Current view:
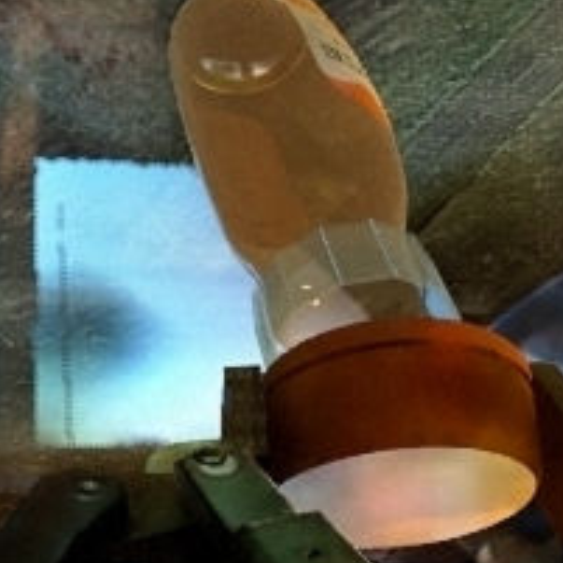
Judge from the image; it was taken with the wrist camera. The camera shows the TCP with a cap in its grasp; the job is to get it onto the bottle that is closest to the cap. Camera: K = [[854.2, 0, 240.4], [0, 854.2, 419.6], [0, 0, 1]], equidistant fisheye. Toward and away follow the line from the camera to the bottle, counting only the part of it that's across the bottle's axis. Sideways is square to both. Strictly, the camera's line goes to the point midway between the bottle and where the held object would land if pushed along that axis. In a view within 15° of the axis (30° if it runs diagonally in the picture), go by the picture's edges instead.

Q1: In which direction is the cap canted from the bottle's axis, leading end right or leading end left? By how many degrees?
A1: Right, 13.0 degrees
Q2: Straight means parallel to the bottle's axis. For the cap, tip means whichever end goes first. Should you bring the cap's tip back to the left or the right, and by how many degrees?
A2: The left, 13.0°
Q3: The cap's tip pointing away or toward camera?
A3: toward
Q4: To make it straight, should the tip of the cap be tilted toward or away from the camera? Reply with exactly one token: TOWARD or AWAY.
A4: AWAY
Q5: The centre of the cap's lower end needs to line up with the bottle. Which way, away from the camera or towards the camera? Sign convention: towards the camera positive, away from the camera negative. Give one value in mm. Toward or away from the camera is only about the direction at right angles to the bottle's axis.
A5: -20.1
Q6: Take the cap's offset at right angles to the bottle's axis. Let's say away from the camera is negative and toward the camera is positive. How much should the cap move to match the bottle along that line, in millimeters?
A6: -20.1 mm
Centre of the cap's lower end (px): (392, 391)
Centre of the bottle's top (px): (365, 352)
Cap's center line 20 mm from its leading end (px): (401, 485)
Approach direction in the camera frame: [-0.17, -0.75, 0.64]
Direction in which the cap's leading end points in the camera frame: [-0.01, -0.88, 0.47]
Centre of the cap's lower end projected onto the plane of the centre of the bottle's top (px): (353, 291)
